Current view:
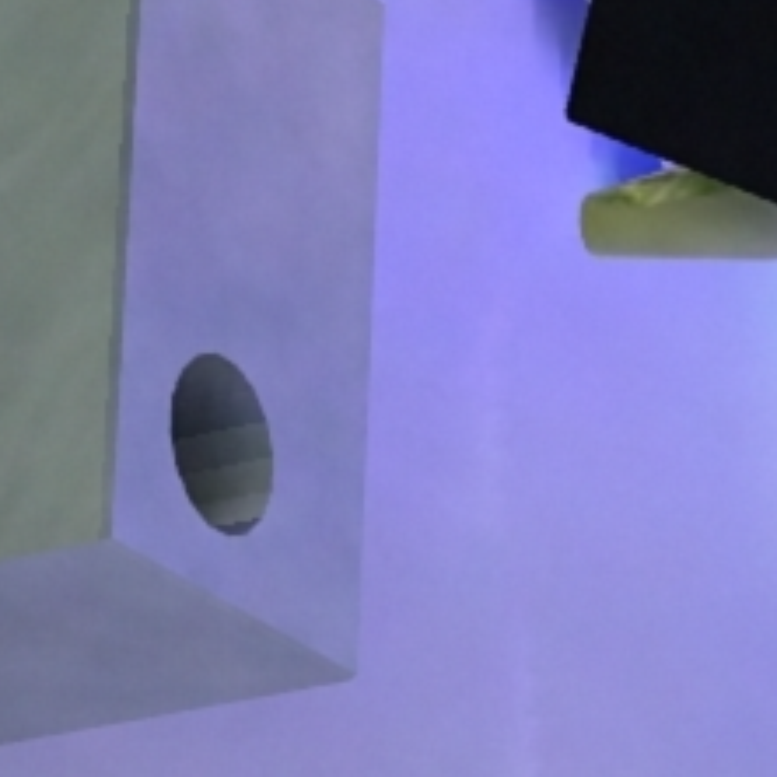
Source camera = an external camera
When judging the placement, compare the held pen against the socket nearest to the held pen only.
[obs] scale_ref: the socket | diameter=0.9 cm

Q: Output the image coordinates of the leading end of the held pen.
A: (586, 227)
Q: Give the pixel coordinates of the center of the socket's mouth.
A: (222, 444)
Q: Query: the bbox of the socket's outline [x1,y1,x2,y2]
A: [169, 352, 273, 536]
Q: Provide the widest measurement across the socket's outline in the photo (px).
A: 185
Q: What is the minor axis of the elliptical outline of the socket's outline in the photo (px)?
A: 98
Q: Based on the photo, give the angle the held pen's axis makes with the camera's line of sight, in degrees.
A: 63
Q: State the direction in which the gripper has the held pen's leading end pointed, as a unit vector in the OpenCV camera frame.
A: [-0.88, 0.15, 0.46]
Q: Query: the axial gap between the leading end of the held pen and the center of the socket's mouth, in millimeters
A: 24.0
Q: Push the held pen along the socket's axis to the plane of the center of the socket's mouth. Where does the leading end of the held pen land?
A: (165, 315)
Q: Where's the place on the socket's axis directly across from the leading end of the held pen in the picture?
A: (642, 360)
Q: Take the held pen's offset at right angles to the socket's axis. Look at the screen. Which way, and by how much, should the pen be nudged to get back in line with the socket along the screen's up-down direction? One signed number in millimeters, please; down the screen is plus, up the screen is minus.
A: +6.7 mm
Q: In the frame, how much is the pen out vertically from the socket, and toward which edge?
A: 6.7 mm, toward the top edge
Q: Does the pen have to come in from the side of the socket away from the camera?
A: No
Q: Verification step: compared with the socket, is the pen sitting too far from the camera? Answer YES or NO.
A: NO
